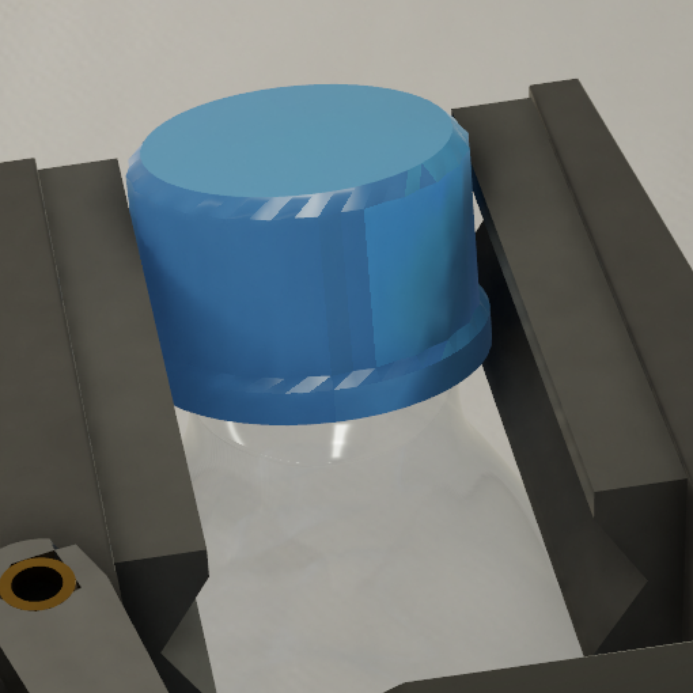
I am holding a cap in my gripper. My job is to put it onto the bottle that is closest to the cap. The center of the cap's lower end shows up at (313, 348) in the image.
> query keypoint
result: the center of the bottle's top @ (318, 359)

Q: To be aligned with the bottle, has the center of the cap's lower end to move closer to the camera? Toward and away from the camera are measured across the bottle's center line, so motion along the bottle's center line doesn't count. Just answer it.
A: No
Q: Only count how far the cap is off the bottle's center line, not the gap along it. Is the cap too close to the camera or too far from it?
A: Too close
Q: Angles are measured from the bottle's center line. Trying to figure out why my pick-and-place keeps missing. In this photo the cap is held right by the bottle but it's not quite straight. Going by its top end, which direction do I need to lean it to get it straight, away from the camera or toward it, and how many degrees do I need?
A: Toward the camera, 22°
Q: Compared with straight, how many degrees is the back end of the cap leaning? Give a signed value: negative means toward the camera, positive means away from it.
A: +22°
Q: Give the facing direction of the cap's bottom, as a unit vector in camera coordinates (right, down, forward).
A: [0.12, 0.90, 0.41]
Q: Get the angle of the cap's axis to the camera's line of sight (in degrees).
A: 66 deg
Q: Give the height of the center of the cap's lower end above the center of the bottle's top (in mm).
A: 6.7 mm
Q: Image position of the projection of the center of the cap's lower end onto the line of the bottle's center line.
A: (315, 310)
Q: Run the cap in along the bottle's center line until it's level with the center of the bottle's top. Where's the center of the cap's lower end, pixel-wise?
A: (317, 397)
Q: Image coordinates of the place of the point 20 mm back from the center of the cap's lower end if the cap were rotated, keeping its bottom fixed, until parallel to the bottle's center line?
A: (301, 192)
